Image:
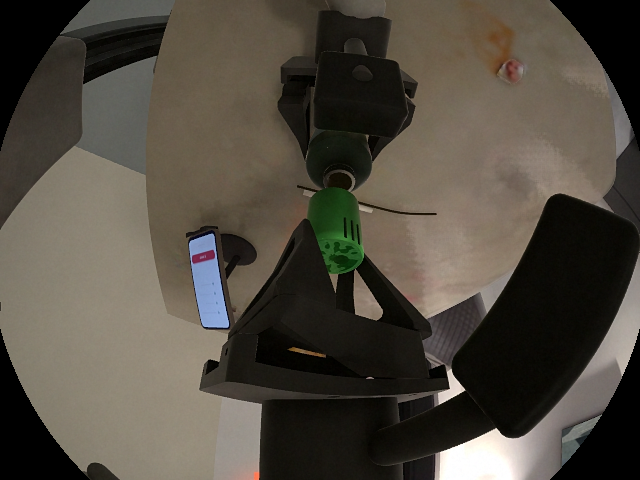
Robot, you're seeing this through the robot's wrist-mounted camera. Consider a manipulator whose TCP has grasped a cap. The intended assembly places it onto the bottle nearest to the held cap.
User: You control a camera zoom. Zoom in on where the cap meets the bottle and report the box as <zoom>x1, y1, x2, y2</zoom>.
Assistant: <zoom>280, 170, 400, 290</zoom>
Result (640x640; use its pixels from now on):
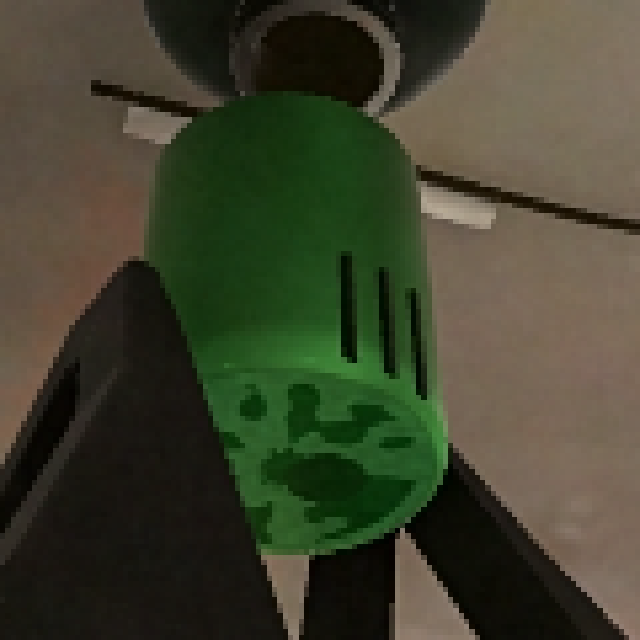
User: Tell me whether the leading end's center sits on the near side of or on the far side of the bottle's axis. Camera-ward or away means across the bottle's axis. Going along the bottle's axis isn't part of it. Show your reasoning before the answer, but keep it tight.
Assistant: Leading end at [284, 199], bottle at [316, 72]
Gap along the axis ≈ 27.6 mm
Pushed straight on, it lands at [286, 81]
Its miss has a component of 9.1 px to the far side
Scale that way ≈ 5.34 px/mm
Offset = 9.1 / 5.34 = 1.7 mm
Final answer: Far side
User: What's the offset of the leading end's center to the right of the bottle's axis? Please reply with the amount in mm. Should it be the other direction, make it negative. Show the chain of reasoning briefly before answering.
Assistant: Leading end at [284, 199], bottle at [316, 72]
Gap along the axis ≈ 27.6 mm
Pushed straight on, it lands at [286, 81]
Its miss has a component of 29.9 px left
Scale that way ≈ 6.6 px/mm
Offset = 29.9 / 6.6 = 4.5 mm
Final answer: -4.5
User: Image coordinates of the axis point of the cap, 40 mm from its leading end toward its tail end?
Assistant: [283, 433]
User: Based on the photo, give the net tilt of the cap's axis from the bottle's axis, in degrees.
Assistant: 1 degree
